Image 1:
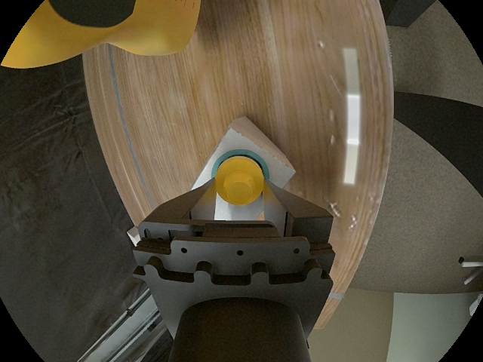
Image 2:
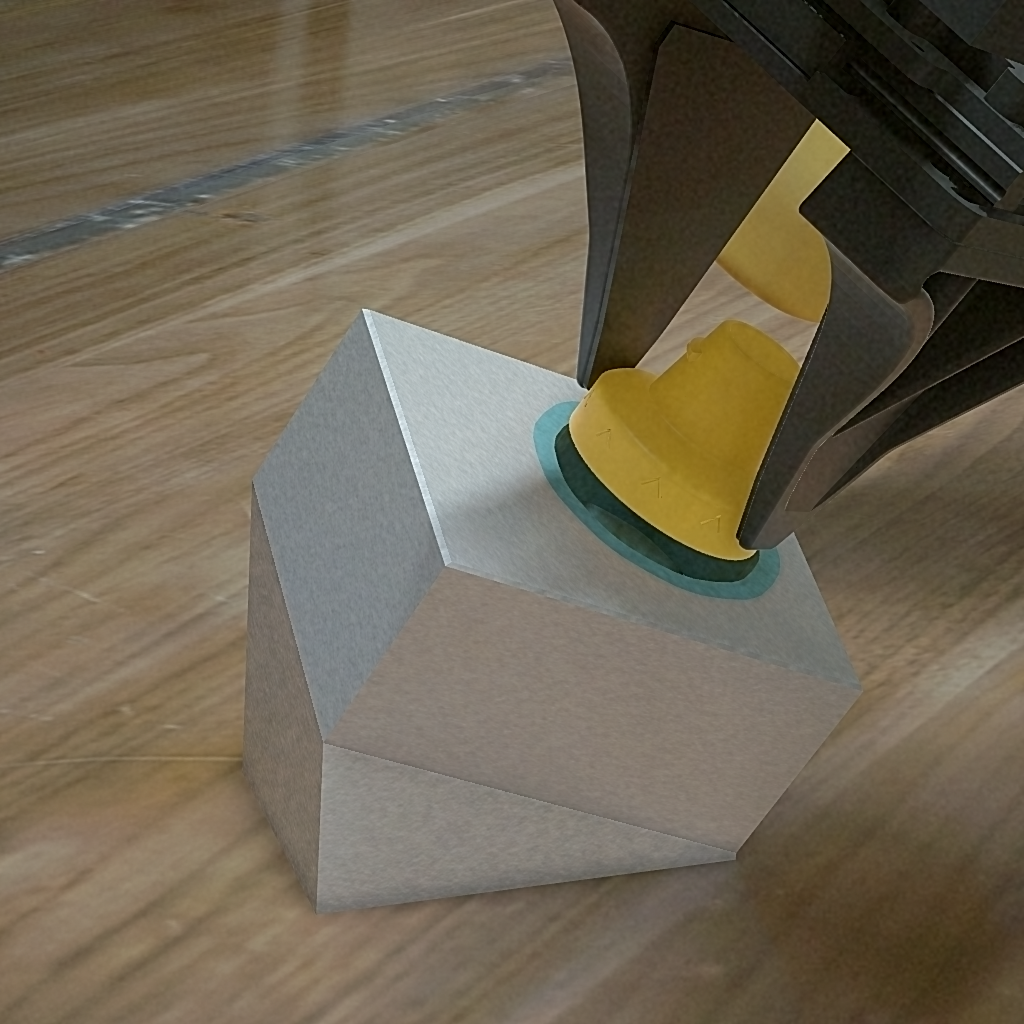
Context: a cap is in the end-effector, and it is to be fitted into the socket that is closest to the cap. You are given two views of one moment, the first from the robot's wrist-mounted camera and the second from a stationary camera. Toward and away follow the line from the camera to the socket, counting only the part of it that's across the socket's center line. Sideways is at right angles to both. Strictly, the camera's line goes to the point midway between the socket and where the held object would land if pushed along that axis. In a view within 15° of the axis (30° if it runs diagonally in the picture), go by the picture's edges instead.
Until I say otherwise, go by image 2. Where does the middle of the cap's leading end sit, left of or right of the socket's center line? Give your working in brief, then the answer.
Leading end at (663, 483), socket at (657, 498)
Gap along the axis ≈ 3.2 mm
Pushed straight in, it lands at (653, 496)
Its miss has a component of 4.6 px left
Scale that way ≈ 5.68 px/mm
Offset = 4.6 / 5.68 = 0.8 mm
Answer: Left
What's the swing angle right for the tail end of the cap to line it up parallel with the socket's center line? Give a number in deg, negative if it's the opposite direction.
-2
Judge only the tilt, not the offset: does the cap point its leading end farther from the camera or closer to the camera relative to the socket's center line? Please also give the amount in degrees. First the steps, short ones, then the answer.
Leading end at (663, 483)
30 mm back along its center line: (762, 353)
If it were straight, that would be at (754, 356)
The difference has a component of 7.8 px farther from the camera
At about 2.38 px/mm, that's 7.8 / 2.38 = 3.3 mm
Its tail end leans asin(3.3 / 30) = 6° that way, so its leading end points closer to the camera
Answer: Closer, 6°
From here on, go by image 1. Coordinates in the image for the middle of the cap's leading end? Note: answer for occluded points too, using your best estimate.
(239, 179)
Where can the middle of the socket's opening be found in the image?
(240, 177)
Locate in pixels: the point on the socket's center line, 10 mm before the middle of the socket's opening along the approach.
(240, 182)
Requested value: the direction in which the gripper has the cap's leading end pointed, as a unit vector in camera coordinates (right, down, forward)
[0.00, -0.33, 0.94]
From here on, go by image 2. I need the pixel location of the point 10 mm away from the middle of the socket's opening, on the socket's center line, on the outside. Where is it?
(687, 457)
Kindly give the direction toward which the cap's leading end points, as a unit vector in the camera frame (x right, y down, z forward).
[-0.56, 0.74, 0.38]
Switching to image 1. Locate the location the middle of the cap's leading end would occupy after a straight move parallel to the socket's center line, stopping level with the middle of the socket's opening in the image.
(239, 177)
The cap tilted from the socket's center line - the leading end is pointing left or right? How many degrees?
Right, 1°
